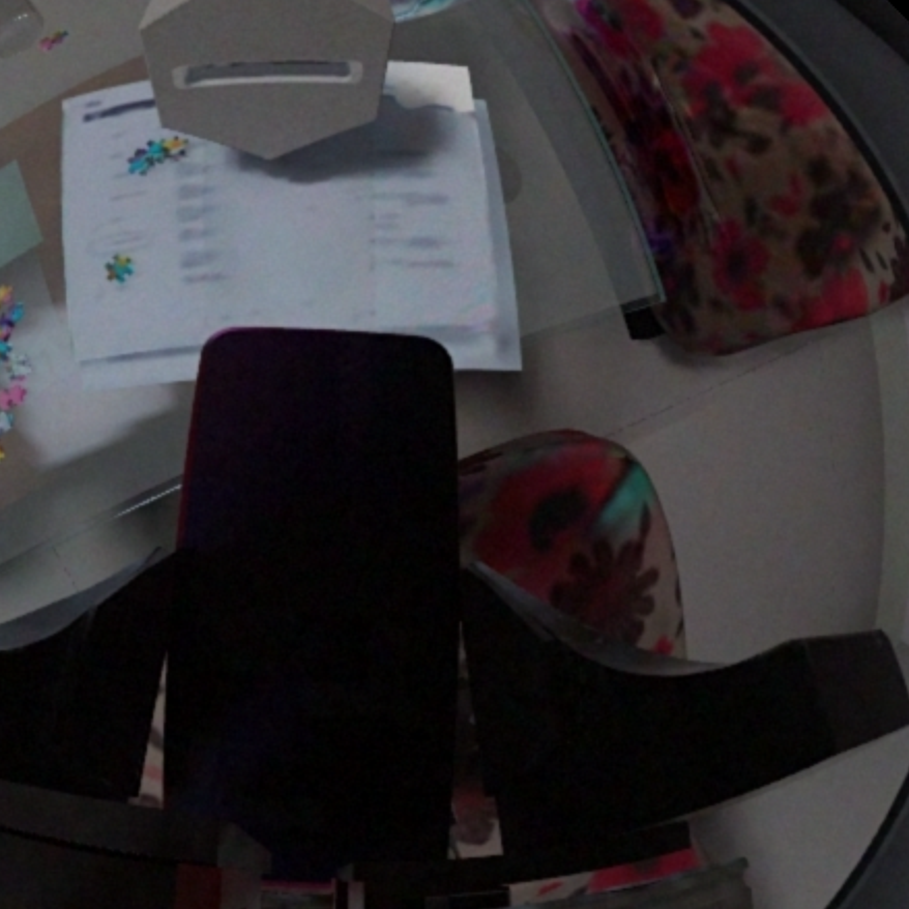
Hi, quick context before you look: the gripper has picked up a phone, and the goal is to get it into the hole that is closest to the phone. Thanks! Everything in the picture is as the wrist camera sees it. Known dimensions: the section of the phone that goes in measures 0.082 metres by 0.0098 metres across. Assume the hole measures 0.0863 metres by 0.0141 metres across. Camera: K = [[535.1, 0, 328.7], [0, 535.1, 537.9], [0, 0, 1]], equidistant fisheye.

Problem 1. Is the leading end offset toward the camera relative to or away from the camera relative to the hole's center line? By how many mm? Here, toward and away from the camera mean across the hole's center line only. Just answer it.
Toward, 10.0 mm

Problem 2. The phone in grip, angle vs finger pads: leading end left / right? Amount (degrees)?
Right, 0.6°

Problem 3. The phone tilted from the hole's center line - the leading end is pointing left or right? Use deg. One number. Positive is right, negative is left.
5.2

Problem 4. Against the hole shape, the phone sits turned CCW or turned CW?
CCW

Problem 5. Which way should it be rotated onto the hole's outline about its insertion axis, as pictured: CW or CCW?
CW

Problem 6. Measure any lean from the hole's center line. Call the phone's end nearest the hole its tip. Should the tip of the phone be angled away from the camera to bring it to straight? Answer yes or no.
no

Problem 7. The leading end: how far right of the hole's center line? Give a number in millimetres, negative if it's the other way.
23.5

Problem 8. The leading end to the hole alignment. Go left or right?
Left

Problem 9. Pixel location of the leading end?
[328, 333]

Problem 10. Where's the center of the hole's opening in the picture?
[267, 71]

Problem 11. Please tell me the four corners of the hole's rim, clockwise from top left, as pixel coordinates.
[181, 67], [353, 62], [350, 82], [184, 87]

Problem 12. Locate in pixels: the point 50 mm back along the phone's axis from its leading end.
[321, 474]

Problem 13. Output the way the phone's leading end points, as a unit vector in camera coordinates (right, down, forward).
[0.04, -0.98, 0.21]

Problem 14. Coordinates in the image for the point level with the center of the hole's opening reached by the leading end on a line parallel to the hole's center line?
[314, 55]
